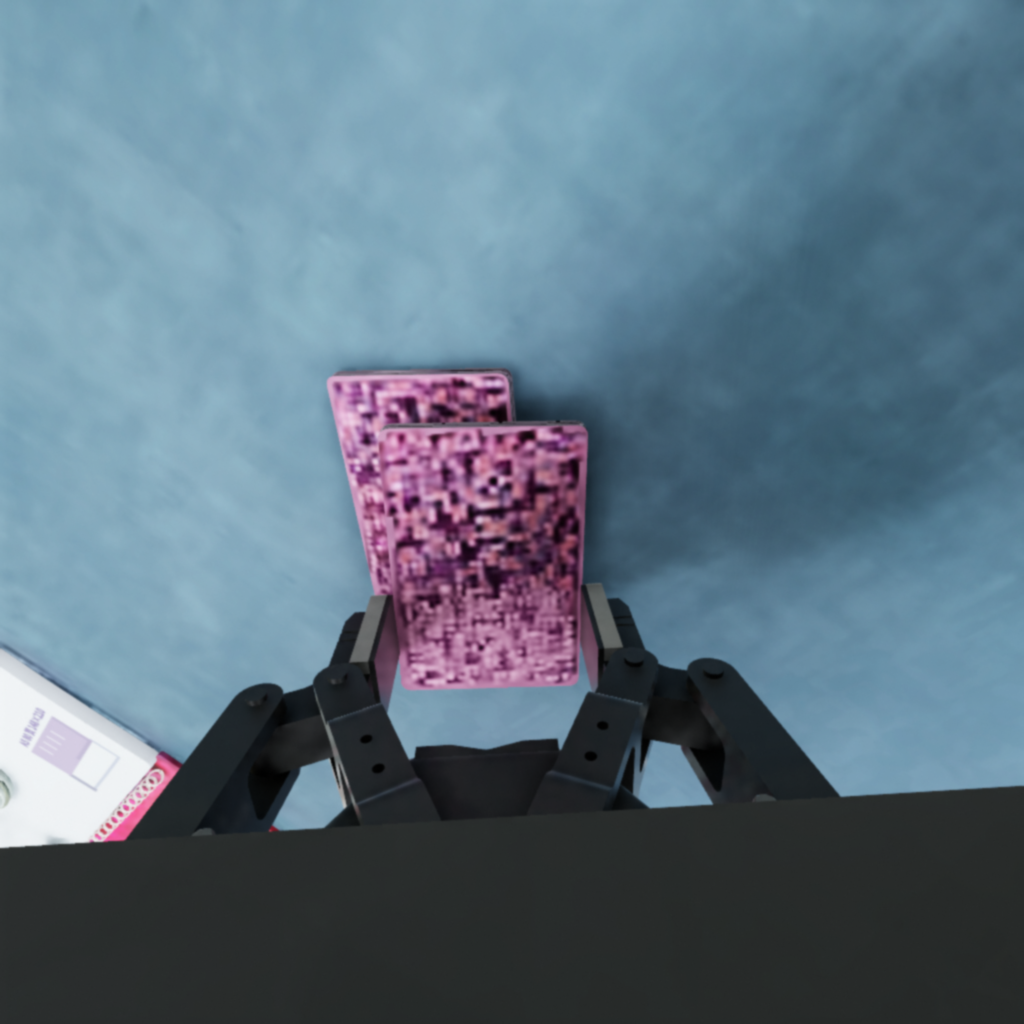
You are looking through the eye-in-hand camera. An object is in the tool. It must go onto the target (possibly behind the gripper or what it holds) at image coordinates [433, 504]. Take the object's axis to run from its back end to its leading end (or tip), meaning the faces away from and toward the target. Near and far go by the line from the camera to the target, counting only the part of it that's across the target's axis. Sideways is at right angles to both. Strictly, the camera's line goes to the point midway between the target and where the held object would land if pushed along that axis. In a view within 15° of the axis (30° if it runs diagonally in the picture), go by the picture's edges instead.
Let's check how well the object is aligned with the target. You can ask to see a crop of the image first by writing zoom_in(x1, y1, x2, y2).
zoom_in(60, 260, 690, 890)
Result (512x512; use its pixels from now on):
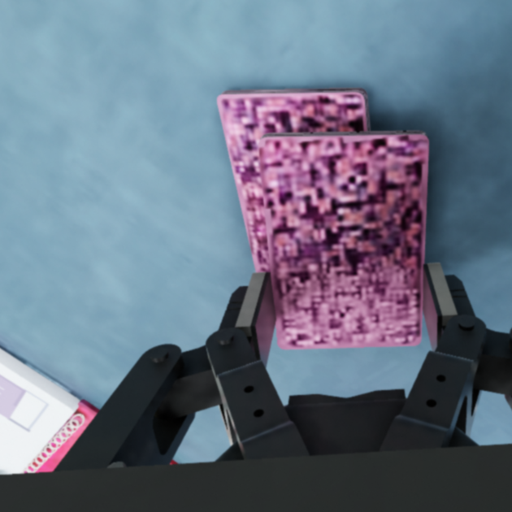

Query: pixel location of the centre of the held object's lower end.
[347, 244]

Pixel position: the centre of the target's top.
[303, 199]

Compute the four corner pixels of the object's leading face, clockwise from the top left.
[259, 133], [427, 130], [419, 336], [279, 340]

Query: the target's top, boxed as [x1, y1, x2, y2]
[214, 91, 381, 290]

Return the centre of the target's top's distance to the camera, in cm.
21.3 cm

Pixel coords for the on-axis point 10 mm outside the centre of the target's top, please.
[295, 210]

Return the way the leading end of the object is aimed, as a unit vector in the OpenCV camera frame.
[-0.03, -0.39, 0.92]

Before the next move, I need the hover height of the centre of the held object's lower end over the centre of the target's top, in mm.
16.4 mm

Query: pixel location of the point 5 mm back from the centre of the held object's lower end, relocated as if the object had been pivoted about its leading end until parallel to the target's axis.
[343, 251]

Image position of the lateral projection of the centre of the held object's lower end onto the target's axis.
[290, 219]

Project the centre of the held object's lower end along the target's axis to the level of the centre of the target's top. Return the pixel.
[356, 222]

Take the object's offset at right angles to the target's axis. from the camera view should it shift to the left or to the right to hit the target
to the left

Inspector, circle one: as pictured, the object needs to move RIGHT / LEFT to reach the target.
Left

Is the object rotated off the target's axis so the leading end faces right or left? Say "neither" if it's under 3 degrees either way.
left

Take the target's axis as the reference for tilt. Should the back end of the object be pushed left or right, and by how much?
Left, 9°

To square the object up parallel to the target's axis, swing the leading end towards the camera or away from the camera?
towards

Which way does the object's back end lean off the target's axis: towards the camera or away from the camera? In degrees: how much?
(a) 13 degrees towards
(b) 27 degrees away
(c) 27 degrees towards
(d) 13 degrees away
a

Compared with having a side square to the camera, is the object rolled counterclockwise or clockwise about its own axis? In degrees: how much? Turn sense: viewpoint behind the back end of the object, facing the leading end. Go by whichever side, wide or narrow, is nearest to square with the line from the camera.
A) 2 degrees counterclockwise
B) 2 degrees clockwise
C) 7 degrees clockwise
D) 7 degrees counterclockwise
A

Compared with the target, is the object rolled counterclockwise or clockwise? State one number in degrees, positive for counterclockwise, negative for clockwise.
-3

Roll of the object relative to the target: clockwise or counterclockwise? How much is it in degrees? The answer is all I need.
clockwise, 3 degrees
